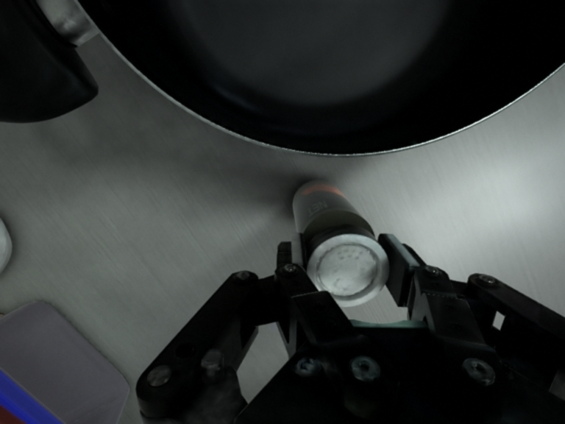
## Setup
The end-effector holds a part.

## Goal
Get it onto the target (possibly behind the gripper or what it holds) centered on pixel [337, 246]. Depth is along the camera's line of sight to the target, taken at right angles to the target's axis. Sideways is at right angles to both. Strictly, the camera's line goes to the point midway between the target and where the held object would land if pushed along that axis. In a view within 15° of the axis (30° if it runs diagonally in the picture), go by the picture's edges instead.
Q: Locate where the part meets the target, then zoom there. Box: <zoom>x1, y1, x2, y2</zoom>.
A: <zoom>280, 190, 440, 350</zoom>
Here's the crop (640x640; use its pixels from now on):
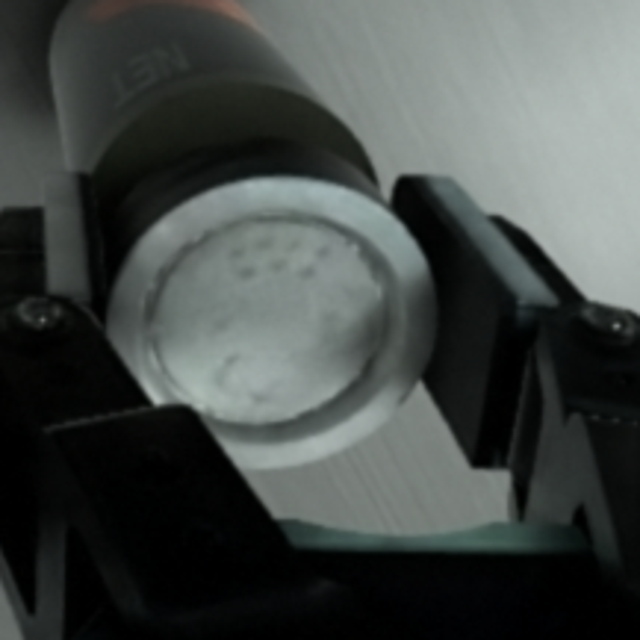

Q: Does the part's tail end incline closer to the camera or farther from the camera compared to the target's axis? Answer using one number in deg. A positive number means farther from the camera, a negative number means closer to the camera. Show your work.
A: If it were straight, the part would be seen about 28° from end-on
It's seen about 32° from end-on
Its tail end leans 32 - 28 = 4° farther from the camera, so its leading end points closer to the camera
Answer: 4

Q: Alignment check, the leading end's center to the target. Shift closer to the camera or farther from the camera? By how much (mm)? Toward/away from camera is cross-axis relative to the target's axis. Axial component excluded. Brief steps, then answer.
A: Leading end at (248, 279), target at (231, 227)
Gap along the axis ≈ 5.1 mm
Pushed straight on, it lands at (241, 263)
Its miss has a component of 36.4 px farther from the camera
Scale that way ≈ 6.82 px/mm
Offset = 36.4 / 6.82 = 5.3 mm
Answer: 5.3 mm closer
